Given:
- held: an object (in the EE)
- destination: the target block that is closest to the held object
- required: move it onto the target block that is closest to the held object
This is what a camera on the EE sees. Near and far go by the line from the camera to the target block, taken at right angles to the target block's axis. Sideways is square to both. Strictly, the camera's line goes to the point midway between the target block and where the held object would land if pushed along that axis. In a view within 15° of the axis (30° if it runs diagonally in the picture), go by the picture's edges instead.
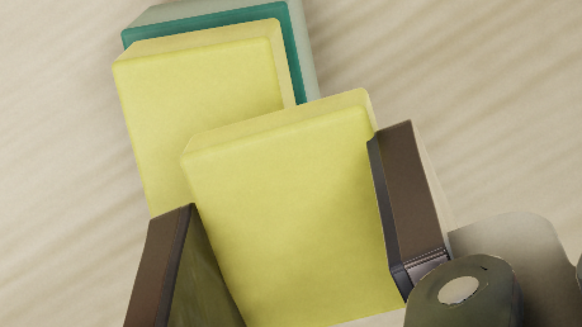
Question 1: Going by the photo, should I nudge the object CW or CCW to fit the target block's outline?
Nudge it 7° CW.
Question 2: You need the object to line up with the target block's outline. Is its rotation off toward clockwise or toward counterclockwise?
It's off toward counterclockwise.
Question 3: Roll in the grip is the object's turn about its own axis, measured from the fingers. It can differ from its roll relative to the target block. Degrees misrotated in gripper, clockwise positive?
+6°
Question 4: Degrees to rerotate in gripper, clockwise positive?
-6°
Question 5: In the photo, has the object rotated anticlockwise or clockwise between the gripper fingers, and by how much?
It has rotated 6° clockwise between the fingers.
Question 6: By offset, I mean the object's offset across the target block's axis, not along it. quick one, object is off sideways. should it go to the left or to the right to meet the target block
to the left
